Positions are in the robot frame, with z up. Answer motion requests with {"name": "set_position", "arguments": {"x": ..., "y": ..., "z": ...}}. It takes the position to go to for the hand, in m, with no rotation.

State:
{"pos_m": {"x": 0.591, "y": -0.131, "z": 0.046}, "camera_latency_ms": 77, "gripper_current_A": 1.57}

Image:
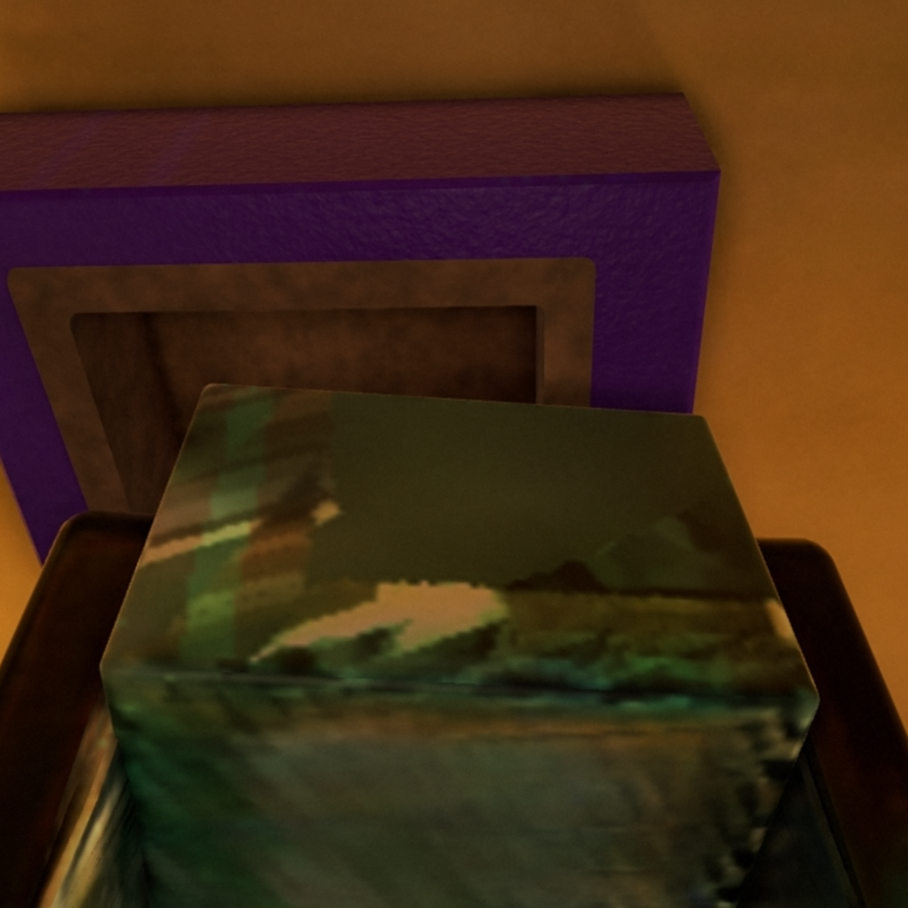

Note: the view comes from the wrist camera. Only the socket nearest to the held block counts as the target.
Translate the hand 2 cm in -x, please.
{"name": "set_position", "arguments": {"x": 0.571, "y": -0.131, "z": 0.046}}
